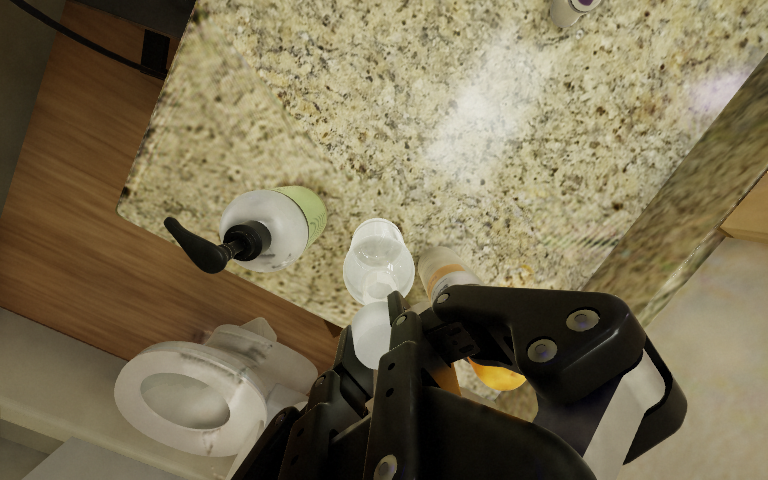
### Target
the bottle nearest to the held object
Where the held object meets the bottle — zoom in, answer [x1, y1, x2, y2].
[320, 240, 450, 370]
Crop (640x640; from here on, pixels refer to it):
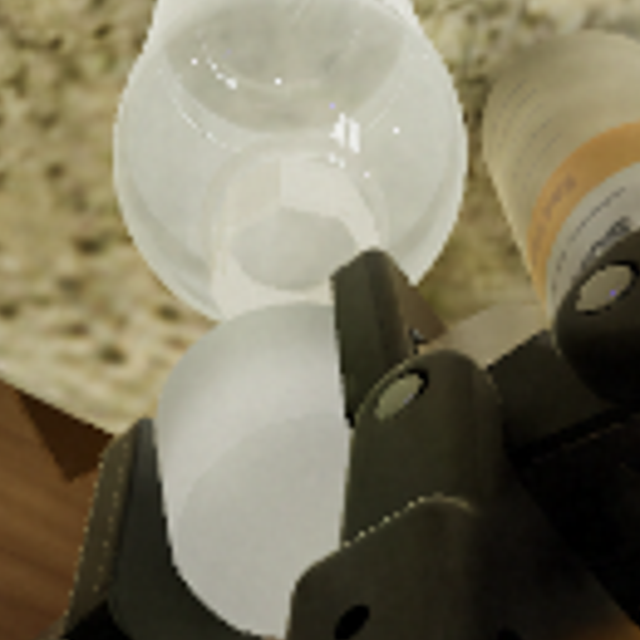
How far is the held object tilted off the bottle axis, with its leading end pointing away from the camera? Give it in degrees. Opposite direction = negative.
-8
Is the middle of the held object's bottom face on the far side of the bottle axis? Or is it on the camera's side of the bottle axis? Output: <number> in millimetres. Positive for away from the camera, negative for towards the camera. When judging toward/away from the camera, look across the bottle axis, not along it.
0.4
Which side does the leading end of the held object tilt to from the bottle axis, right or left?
Left
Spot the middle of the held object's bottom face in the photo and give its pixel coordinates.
(286, 413)
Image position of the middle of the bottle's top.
(296, 277)
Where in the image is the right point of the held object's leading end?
(413, 394)
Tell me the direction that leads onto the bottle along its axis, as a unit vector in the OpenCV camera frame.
[-0.04, -0.23, 0.97]
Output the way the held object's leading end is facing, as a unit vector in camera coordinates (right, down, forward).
[-0.18, -0.35, 0.92]
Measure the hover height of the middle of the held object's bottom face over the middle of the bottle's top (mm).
33.7
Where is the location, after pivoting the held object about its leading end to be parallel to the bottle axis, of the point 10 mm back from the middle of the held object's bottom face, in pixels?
(287, 464)
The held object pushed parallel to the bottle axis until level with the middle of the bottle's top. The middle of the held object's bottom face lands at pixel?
(282, 281)
